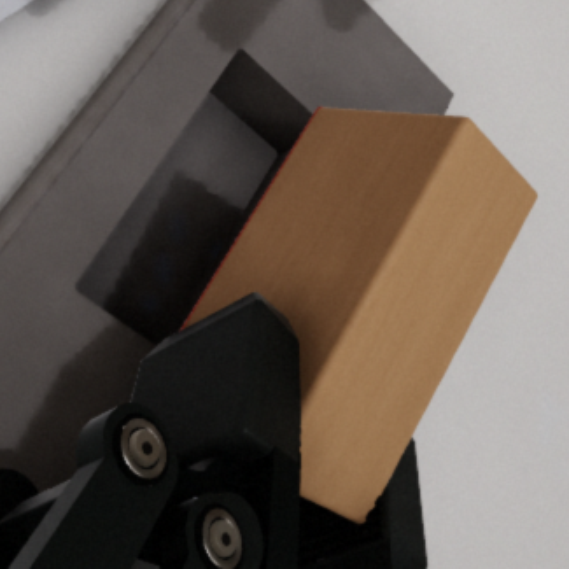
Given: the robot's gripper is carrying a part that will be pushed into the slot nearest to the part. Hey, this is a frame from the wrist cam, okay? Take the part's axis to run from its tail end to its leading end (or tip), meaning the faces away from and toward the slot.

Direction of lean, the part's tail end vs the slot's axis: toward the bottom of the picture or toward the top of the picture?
down
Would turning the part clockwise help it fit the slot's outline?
Yes.
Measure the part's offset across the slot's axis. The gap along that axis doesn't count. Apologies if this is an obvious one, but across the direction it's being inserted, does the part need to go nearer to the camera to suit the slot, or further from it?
further
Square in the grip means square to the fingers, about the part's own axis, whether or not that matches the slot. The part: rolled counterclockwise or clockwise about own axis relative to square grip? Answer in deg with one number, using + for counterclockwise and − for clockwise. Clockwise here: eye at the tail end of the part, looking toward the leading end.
7
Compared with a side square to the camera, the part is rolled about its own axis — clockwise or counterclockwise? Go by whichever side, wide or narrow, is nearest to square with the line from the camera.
clockwise
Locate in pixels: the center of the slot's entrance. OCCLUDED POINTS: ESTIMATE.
(217, 199)
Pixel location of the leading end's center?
(276, 269)
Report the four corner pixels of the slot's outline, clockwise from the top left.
(240, 46), (330, 131), (192, 371), (72, 287)
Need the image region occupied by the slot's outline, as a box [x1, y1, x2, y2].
[72, 46, 330, 371]
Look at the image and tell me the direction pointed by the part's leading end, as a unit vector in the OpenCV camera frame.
[-0.60, -0.15, 0.79]
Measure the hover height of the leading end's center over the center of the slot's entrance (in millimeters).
18
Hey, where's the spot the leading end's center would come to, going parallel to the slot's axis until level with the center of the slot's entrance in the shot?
(215, 282)
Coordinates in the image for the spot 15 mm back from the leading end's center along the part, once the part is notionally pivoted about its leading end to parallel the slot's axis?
(339, 256)
